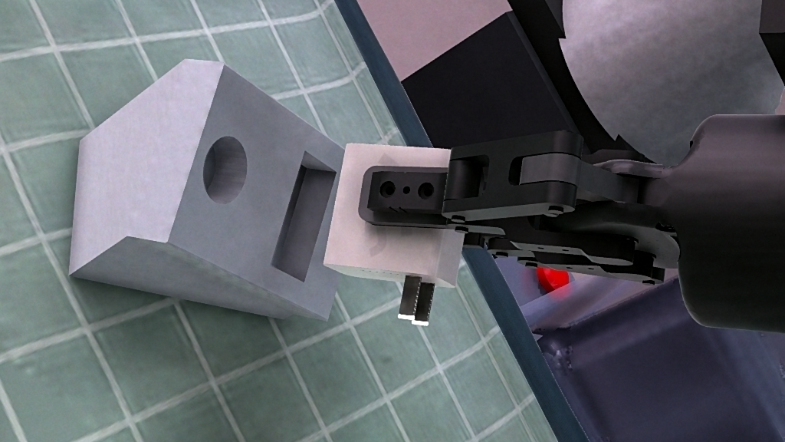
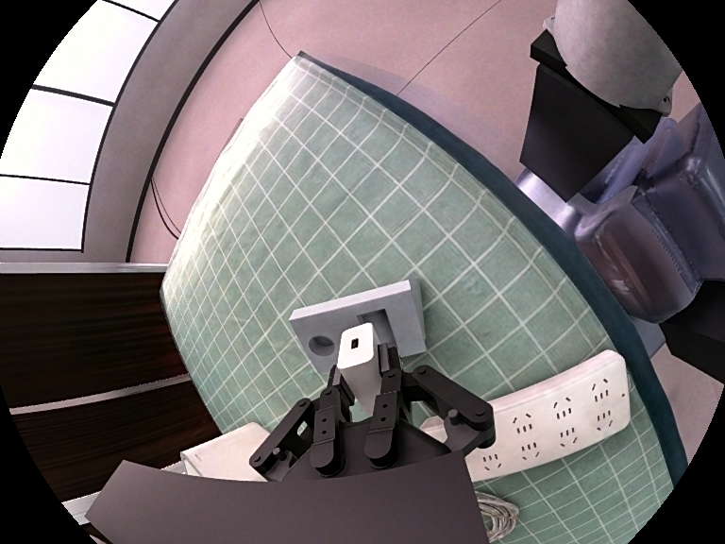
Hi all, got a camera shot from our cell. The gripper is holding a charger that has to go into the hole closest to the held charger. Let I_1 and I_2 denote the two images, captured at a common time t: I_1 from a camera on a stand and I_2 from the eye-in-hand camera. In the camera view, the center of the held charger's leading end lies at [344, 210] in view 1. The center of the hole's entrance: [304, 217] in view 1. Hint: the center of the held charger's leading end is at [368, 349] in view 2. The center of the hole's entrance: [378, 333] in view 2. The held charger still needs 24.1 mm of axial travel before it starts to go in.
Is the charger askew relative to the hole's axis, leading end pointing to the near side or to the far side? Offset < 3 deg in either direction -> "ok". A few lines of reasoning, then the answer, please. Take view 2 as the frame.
If it were straight, the charger would be seen about 40° from end-on
It's seen about 35° from end-on
Its rear end leans 40 - 35 = 5° to the near side, so its leading end points to the far side
=> Far side
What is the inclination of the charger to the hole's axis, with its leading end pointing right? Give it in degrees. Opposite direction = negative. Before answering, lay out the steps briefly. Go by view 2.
Leading end at [368, 349]
50 mm back along its center line: [368, 390]
If it were straight, that would be at [365, 394]
The difference has a component of 3.0 px right
At about 1.46 px/mm, that's 3.0 / 1.46 = 2.1 mm
Its rear end leans asin(2.1 / 50) = 2° that way, so its leading end points left
=> -2
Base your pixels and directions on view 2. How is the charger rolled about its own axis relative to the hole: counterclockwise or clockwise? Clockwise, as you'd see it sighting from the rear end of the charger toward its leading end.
Counterclockwise
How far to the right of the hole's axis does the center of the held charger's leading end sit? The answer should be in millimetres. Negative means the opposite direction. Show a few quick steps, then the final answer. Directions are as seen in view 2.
Leading end at [368, 349], hole at [378, 333]
Gap along the axis ≈ 24.1 mm
Pushed straight in, it lands at [368, 332]
Its miss has a component of 9.7 px left
Scale that way ≈ 1.09 px/mm
Offset = 9.7 / 1.09 = 8.9 mm
=> -8.9
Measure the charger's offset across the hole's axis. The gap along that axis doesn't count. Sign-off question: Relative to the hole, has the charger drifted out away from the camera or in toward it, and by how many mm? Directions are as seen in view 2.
In toward the camera, 0.9 mm
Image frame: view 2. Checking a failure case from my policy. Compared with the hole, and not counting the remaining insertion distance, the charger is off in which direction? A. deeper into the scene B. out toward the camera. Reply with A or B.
B
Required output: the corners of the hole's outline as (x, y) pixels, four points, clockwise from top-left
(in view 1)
[304, 150], [336, 172], [304, 282], [270, 265]
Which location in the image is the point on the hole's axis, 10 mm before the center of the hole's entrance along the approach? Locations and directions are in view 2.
[378, 340]
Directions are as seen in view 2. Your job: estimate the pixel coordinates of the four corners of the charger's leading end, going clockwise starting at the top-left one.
[344, 330], [369, 322], [389, 366], [366, 373]
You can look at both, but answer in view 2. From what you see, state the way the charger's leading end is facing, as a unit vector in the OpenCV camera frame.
[0.01, -0.31, 0.95]
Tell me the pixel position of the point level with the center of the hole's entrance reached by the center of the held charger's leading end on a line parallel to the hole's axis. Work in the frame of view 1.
[296, 202]
